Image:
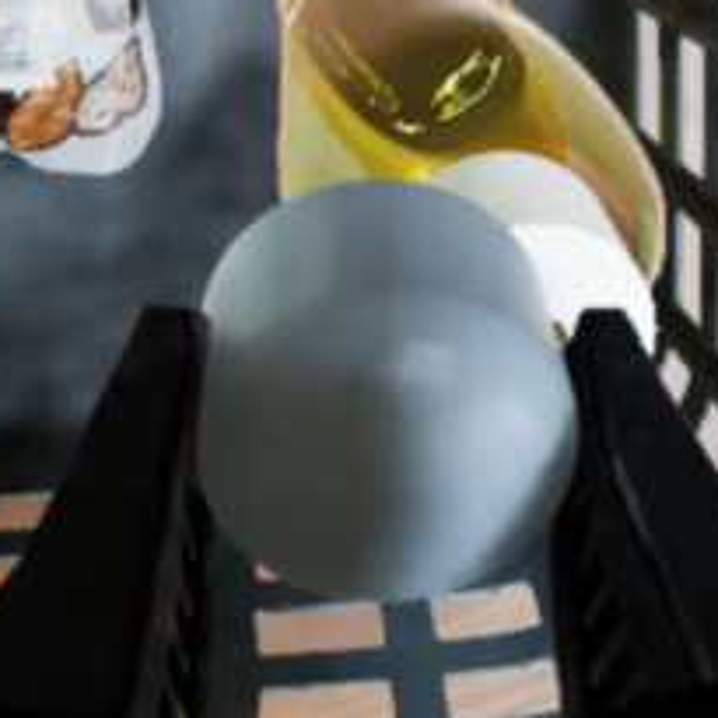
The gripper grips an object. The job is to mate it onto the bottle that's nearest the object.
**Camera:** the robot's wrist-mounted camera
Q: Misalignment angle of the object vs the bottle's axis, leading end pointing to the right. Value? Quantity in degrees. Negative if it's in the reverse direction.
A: 2
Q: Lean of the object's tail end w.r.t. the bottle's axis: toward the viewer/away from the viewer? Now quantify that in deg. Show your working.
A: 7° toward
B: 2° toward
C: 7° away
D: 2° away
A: Leading end at [374, 331]
20 mm back along its center line: [388, 457]
If it were straight, that would be at [389, 435]
The difference has a component of 22.3 px away from the viewer
At about 9.89 px/mm, that's 22.3 / 9.89 = 2.3 mm
Its tail end leans asin(2.3 / 20) = 7° that way, so its leading end points toward the viewer
Answer: C
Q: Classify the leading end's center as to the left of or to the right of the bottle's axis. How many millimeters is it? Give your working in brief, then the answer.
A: Leading end at [374, 331], bottle at [531, 347]
Gap along the axis ≈ 7.0 mm
Pushed straight on, it lands at [369, 300]
Its miss has a component of 143.9 px to the left
Scale that way ≈ 9.55 px/mm
Offset = 143.9 / 9.55 = 15.1 mm
Answer: 15.1 mm left
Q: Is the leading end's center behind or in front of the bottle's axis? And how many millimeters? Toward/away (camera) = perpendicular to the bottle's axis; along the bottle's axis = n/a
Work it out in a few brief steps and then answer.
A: Leading end at [374, 331], bottle at [531, 347]
Gap along the axis ≈ 7.0 mm
Pushed straight on, it lands at [369, 300]
Its miss has a component of 87.4 px toward the viewer
Scale that way ≈ 8.42 px/mm
Offset = 87.4 / 8.42 = 10.4 mm
Answer: 10.4 mm in front
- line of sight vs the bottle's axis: 29°
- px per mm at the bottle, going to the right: 9.4
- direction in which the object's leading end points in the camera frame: [-0.08, -0.34, 0.94]
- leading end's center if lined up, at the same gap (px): [543, 378]
